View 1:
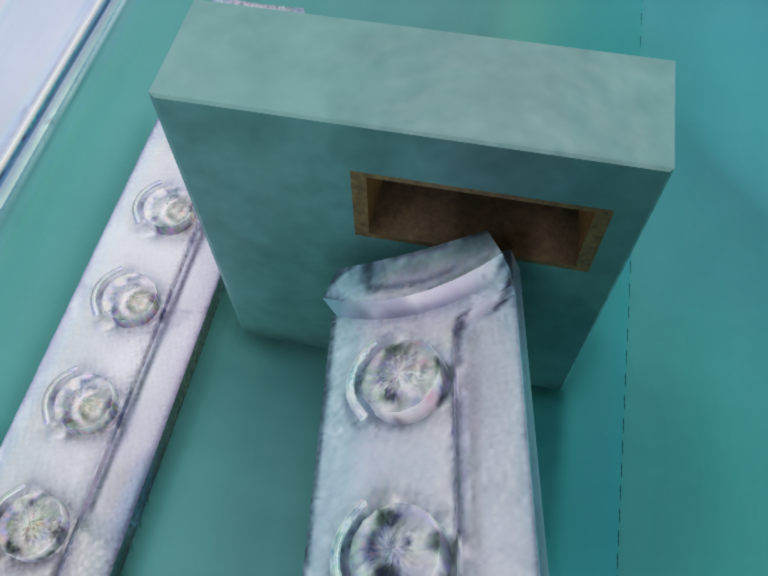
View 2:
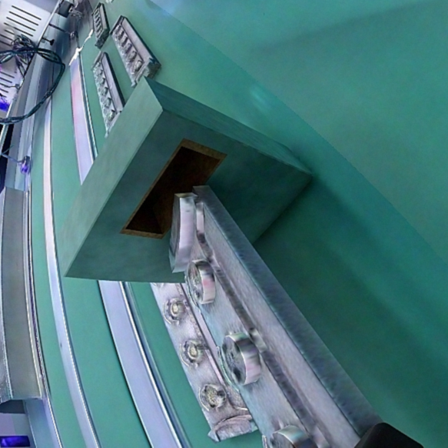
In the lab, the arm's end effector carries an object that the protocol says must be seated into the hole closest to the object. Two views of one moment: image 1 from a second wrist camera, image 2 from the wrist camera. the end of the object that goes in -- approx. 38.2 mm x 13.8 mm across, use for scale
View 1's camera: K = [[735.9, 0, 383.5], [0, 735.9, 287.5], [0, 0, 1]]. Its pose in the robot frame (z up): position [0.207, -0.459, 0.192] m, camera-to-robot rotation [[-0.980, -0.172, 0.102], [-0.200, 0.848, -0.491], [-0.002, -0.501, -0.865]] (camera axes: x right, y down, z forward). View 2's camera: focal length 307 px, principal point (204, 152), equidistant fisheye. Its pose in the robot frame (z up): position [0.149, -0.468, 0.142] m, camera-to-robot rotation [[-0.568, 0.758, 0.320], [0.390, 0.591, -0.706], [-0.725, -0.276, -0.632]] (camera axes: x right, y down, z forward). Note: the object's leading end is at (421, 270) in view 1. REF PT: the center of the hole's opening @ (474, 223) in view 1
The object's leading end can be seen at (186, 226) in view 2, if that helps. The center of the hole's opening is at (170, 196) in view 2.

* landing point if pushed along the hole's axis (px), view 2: (182, 216)
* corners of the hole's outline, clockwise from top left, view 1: (366, 177), (595, 212), (574, 266), (369, 233)

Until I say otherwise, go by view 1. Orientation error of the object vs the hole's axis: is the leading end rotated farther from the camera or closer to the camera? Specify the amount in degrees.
farther, 10.0°

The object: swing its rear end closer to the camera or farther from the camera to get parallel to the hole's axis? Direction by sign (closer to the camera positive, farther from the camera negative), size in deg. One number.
-10.0
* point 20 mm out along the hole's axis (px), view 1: (459, 310)

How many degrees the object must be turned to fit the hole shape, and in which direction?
24.3° clockwise
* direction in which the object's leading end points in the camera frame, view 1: [0.04, -0.77, 0.64]

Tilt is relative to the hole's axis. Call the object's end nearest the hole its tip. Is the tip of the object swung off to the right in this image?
No.

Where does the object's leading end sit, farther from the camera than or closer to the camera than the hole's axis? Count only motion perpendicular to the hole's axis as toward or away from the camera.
farther
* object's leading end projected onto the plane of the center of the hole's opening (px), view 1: (426, 248)
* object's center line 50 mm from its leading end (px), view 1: (418, 497)
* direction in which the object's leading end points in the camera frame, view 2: [-0.35, -0.41, 0.84]
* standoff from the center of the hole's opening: 5.5 mm

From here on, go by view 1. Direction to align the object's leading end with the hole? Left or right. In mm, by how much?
right, 8.7 mm
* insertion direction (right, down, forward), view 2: [-0.39, -0.59, 0.71]
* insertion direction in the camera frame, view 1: [0.20, -0.85, 0.49]
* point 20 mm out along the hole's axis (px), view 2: (189, 235)
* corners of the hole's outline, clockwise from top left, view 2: (181, 146), (220, 159), (162, 234), (125, 229)
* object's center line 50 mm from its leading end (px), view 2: (238, 323)
